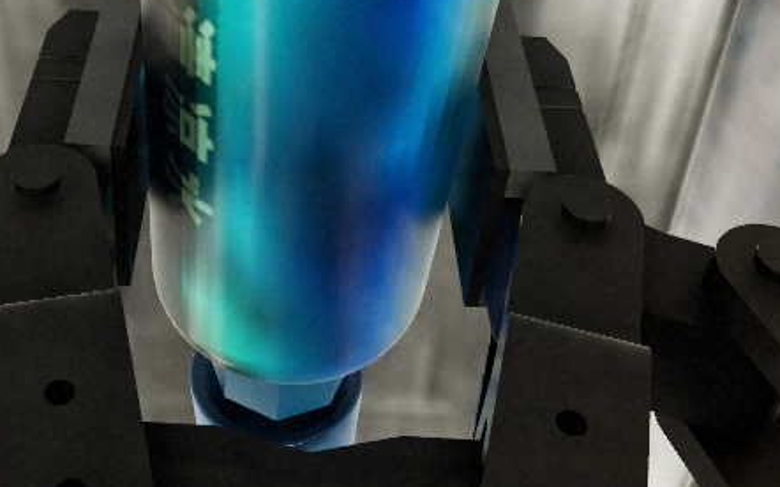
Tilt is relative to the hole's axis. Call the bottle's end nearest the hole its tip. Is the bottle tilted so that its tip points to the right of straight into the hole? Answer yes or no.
no
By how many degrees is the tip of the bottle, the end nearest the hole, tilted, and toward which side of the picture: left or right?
3° to the left
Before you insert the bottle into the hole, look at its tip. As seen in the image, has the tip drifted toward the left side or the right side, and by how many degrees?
The left side, 3 degrees
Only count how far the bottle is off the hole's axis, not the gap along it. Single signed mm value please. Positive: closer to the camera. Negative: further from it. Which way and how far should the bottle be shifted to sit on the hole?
-2
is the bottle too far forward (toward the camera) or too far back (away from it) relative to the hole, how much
too far forward, 2 mm
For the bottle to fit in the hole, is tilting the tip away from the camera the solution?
No
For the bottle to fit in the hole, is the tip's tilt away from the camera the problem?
Yes
